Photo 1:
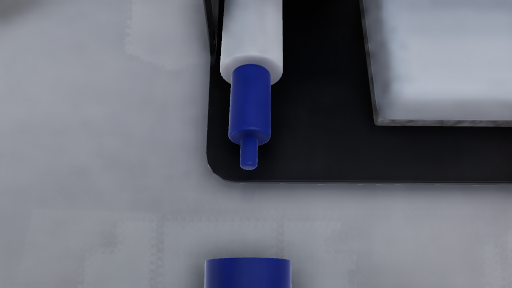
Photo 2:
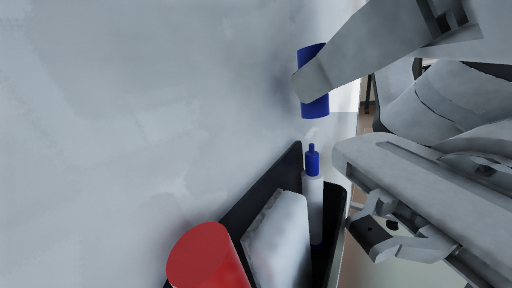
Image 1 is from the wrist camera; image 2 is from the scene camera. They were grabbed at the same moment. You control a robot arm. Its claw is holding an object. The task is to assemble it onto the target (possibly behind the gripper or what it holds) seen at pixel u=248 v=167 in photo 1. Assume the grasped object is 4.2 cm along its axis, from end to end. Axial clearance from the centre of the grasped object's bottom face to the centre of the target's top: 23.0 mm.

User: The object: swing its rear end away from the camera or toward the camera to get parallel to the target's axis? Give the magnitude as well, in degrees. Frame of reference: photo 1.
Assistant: 1.8° toward

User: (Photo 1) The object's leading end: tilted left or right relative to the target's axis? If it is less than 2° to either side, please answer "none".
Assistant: none

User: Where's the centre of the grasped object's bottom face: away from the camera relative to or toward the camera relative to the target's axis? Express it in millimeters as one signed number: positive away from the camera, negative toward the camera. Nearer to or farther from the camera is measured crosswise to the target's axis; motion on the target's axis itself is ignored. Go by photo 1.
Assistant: -3

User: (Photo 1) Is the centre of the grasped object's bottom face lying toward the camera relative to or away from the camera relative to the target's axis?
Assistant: toward

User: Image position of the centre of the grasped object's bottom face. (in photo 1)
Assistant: [248, 261]

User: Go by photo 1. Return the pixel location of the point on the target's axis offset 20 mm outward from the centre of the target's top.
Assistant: [247, 249]

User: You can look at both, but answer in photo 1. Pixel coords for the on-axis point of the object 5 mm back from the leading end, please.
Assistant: [248, 285]

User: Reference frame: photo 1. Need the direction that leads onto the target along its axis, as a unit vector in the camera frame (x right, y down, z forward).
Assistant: [0.00, -0.92, 0.39]

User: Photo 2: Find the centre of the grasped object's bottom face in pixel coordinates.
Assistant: [314, 114]

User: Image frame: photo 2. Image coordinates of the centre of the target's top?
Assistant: [311, 143]

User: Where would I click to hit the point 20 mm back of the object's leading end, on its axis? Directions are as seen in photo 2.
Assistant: [313, 85]

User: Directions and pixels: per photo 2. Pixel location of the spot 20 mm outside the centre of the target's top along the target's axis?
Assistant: [310, 119]

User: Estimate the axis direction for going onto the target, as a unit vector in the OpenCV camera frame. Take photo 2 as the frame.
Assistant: [0.18, 0.90, 0.39]

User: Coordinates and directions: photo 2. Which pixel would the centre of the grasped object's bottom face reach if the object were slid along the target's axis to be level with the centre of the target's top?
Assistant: [315, 144]

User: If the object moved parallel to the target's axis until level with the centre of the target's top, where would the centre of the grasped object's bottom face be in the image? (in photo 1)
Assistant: [249, 163]
